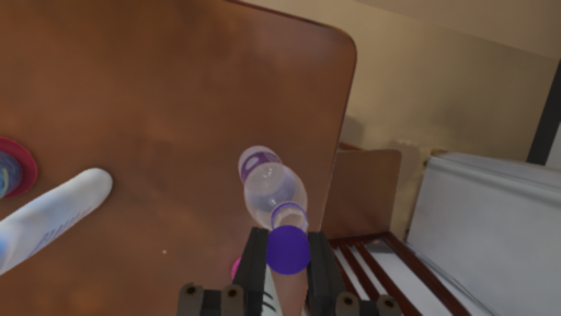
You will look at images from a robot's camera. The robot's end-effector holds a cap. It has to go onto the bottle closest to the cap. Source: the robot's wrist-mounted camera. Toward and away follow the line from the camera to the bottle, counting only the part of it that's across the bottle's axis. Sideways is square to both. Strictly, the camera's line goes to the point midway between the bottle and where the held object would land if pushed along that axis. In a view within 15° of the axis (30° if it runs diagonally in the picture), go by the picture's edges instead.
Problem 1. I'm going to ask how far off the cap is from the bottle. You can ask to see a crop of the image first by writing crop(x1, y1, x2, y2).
crop(220, 180, 330, 290)
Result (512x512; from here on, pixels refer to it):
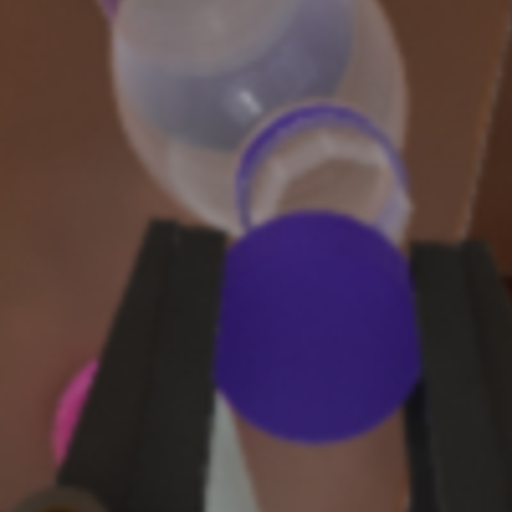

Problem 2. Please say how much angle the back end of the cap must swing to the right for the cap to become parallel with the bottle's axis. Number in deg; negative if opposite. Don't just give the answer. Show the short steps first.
Leading end at (314, 307)
10 mm back along its center line: (314, 344)
If it were straight, that would be at (330, 343)
The difference has a component of 14.3 px to the left
At about 6.89 px/mm, that's 14.3 / 6.89 = 2.1 mm
Its back end leans asin(2.1 / 10) = 12° that way, so its leading end points to the right
=> 12

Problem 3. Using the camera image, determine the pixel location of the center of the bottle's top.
(337, 221)

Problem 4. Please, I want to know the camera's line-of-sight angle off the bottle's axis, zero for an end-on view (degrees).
31

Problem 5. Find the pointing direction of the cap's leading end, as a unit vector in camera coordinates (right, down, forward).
[0.02, -0.21, 0.98]

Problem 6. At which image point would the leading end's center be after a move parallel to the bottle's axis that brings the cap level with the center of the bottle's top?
(284, 239)

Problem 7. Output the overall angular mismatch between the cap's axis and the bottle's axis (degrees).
13

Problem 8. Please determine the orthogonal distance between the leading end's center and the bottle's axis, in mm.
9.8
